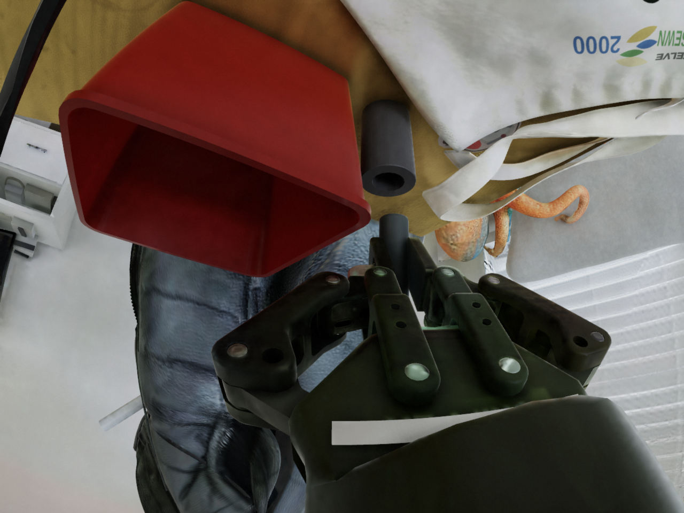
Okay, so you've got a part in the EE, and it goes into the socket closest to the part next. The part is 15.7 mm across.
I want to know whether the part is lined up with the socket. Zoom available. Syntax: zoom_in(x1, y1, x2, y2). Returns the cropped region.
zoom_in(290, 150, 440, 300)
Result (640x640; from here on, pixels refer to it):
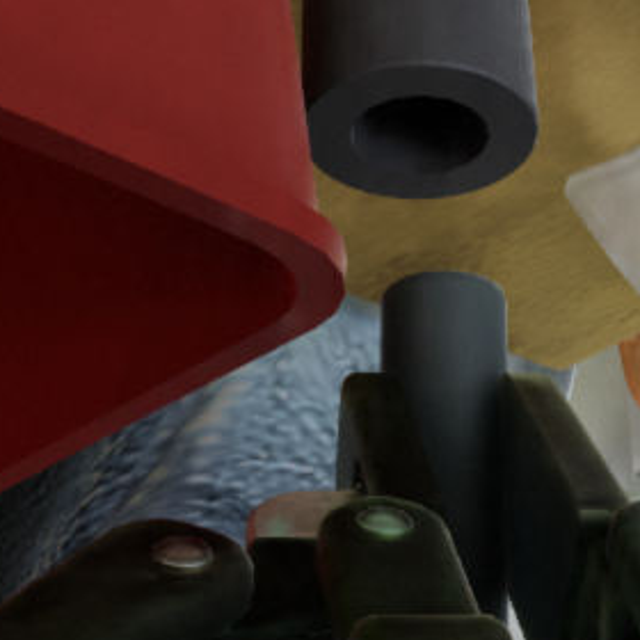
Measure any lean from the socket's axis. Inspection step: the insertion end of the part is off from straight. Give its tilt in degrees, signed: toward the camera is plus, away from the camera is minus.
8°
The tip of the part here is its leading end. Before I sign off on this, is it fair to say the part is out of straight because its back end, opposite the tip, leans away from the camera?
Yes
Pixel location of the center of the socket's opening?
[419, 136]
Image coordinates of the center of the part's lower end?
[443, 288]
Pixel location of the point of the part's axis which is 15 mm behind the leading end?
[444, 402]
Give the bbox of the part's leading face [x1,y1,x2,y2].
[381, 265, 505, 310]
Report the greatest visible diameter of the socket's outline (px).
140
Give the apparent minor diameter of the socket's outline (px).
79
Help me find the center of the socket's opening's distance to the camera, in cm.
19.2 cm
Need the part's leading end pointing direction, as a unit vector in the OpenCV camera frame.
[0.04, -0.97, 0.24]
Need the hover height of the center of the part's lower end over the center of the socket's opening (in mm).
23.5
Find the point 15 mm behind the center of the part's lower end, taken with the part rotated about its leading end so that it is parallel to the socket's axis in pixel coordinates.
[445, 396]
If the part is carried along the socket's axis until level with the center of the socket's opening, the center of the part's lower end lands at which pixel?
[438, 136]
